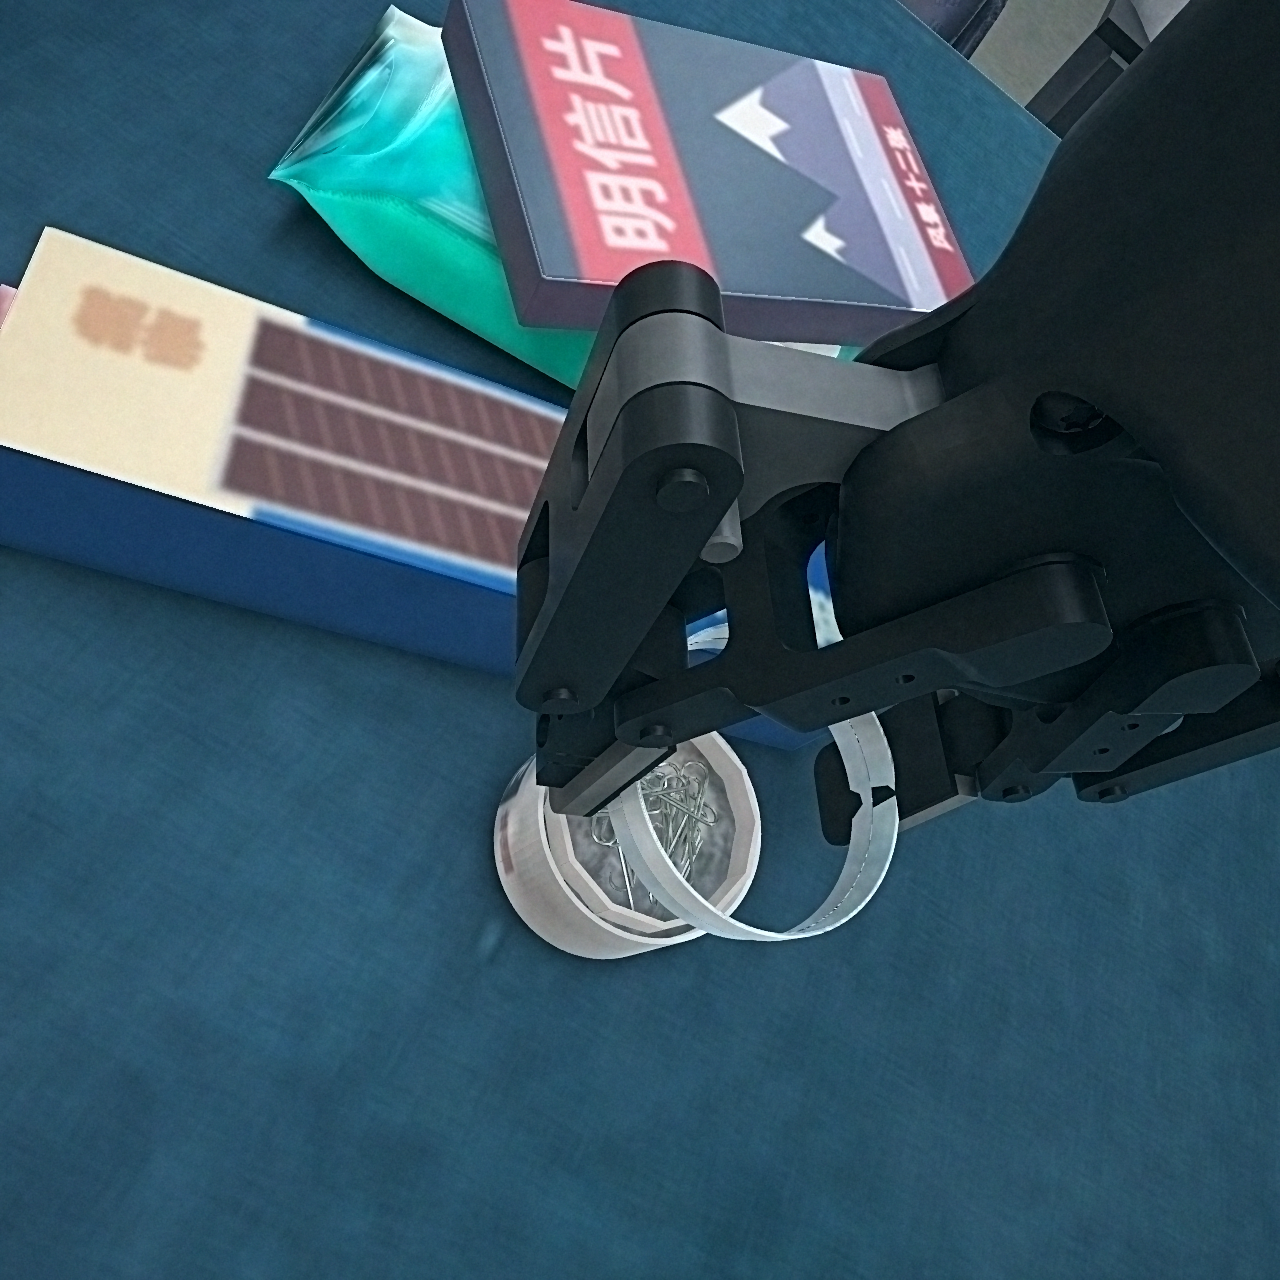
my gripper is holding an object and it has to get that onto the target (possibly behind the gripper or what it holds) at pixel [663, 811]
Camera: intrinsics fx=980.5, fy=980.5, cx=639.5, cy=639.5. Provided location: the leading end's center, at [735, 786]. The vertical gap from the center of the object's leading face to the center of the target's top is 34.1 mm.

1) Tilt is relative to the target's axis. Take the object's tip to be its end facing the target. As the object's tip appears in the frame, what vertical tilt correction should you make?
Tip tilted down
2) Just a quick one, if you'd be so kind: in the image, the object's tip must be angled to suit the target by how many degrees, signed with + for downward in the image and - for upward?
+3°
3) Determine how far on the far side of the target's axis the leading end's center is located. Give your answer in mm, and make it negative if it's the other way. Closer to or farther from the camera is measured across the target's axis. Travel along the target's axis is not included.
-2
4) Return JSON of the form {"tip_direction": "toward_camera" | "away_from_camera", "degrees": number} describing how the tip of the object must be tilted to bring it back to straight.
{"tip_direction": "away_from_camera", "degrees": 2}
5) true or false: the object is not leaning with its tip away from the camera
true
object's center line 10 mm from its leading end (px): [765, 775]
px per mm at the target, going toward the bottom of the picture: 4.5
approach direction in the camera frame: [-0.41, 0.36, 0.83]
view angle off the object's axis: 36 degrees
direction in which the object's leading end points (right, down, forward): [-0.47, 0.33, 0.82]
